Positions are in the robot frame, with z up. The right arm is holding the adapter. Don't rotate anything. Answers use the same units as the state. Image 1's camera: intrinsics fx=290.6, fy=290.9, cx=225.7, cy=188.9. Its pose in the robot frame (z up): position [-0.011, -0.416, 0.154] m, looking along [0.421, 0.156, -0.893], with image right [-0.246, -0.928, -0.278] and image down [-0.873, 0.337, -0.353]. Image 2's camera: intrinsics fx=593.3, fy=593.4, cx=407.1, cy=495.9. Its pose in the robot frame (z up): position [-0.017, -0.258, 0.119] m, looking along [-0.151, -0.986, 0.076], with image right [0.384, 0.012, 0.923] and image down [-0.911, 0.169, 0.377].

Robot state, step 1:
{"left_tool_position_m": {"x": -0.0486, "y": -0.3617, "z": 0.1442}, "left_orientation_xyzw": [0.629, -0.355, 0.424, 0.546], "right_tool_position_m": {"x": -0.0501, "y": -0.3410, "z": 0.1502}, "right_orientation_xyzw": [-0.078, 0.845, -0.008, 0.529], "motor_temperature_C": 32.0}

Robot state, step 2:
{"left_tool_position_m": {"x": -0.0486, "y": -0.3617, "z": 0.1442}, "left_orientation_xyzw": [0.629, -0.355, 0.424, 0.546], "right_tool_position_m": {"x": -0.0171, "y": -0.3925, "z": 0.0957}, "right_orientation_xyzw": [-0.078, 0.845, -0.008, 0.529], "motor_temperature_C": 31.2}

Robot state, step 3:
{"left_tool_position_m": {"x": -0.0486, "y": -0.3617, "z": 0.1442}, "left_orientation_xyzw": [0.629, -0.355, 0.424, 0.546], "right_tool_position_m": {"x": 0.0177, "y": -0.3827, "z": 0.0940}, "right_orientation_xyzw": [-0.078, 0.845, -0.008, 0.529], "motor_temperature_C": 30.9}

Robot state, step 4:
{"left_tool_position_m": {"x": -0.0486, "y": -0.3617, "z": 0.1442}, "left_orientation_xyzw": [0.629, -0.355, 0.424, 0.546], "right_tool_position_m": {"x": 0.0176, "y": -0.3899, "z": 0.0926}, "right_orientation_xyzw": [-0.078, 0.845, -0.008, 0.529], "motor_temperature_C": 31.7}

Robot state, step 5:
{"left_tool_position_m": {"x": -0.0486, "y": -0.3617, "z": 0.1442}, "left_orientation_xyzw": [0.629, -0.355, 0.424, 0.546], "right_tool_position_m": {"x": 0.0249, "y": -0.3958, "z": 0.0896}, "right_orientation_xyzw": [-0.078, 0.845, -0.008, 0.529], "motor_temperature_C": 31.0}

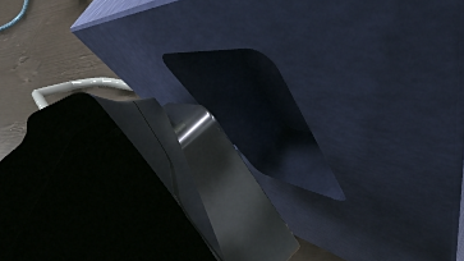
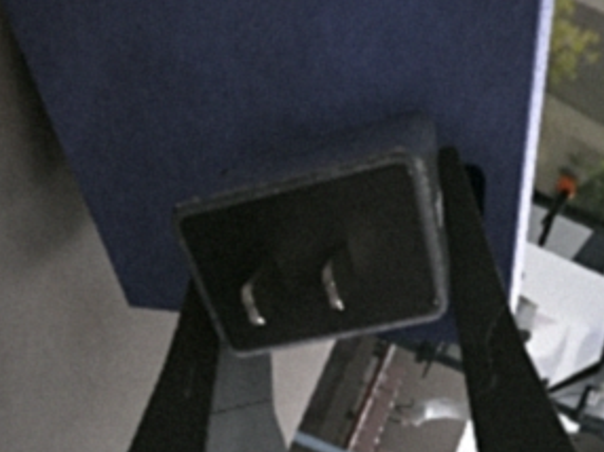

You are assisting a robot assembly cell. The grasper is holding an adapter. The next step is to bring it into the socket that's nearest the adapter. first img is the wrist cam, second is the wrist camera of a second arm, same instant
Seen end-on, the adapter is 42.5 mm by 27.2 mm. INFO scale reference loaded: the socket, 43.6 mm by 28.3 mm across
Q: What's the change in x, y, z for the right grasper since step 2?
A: {"x": 0.0420, "y": -0.0033, "z": -0.0061}
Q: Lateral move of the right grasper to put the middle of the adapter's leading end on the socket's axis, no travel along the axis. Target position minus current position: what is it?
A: {"x": -0.0039, "y": -0.0034, "z": 0.0104}
